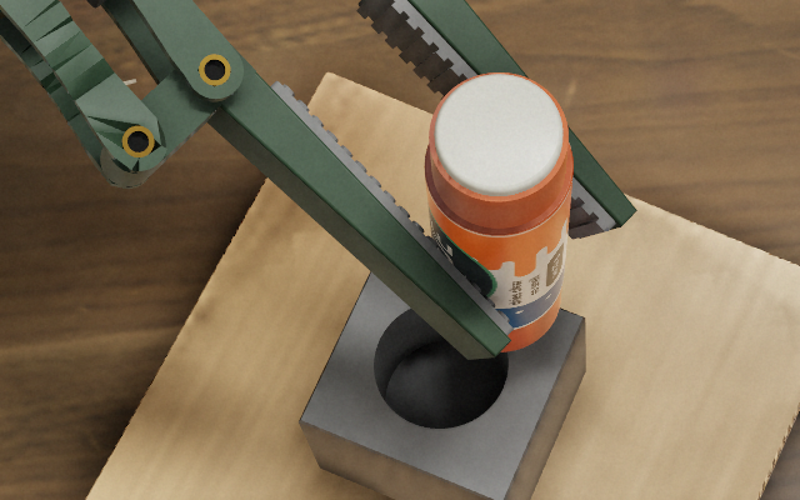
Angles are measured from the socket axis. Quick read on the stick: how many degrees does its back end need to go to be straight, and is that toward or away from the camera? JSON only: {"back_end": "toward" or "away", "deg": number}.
{"back_end": "away", "deg": 4}
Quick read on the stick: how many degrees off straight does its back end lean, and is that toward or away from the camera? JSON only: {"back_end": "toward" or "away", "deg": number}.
{"back_end": "toward", "deg": 4}
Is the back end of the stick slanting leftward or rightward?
It slants rightward.
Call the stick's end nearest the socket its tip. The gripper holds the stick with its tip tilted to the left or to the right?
The tip is tilted to the left.
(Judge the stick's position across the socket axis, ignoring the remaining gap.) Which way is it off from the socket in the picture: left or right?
Right
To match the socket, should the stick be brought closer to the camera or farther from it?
Closer
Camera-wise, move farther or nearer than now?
Nearer
